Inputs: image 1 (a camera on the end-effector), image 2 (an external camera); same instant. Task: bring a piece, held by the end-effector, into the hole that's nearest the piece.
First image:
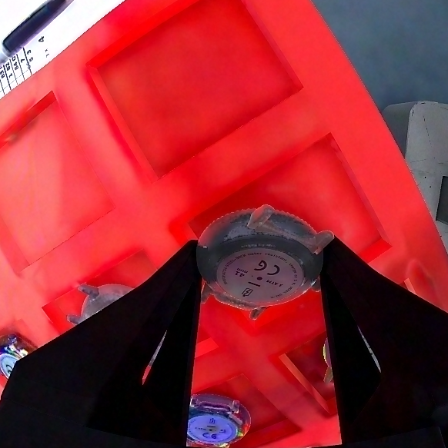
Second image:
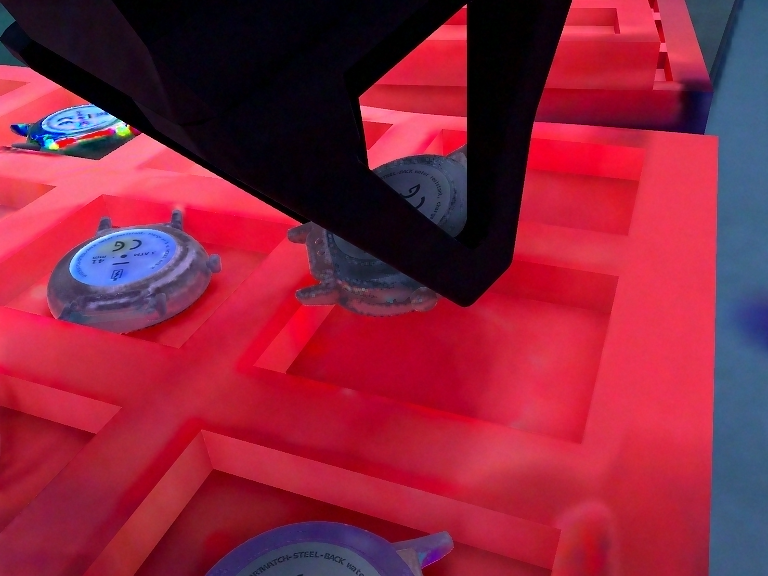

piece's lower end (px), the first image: (259, 253)
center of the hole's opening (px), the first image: (291, 239)
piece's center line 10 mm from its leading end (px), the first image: (259, 275)
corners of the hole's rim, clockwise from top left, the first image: (177, 226), (330, 131), (393, 245), (255, 329)
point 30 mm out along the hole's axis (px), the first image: (305, 271)
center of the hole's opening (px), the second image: (447, 319)
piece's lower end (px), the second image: (409, 243)
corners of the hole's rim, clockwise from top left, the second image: (356, 234), (619, 276), (584, 448), (251, 367)
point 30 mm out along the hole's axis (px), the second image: (446, 201)
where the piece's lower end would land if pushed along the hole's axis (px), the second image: (411, 293)
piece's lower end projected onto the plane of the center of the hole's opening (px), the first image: (258, 240)

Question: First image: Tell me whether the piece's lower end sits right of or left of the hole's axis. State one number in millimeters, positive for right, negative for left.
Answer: -12.3

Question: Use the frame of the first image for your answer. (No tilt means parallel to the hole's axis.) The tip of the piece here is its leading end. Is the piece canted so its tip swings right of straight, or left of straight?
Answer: Right

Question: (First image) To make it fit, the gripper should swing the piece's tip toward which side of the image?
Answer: Left

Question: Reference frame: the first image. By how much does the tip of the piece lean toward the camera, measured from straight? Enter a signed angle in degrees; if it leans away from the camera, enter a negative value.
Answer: 23°

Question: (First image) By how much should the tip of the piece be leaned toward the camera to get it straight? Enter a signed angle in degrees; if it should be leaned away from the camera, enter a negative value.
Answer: -23°

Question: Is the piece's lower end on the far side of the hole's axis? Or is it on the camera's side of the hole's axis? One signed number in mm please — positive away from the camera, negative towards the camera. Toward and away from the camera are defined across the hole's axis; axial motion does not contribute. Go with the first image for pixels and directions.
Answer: -3.5

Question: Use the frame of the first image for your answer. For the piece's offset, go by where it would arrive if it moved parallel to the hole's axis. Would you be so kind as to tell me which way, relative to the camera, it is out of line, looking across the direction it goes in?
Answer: Toward the camera

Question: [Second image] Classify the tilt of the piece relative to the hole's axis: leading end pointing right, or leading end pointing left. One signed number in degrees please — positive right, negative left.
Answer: 21

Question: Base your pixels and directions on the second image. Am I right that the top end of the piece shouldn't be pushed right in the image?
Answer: No
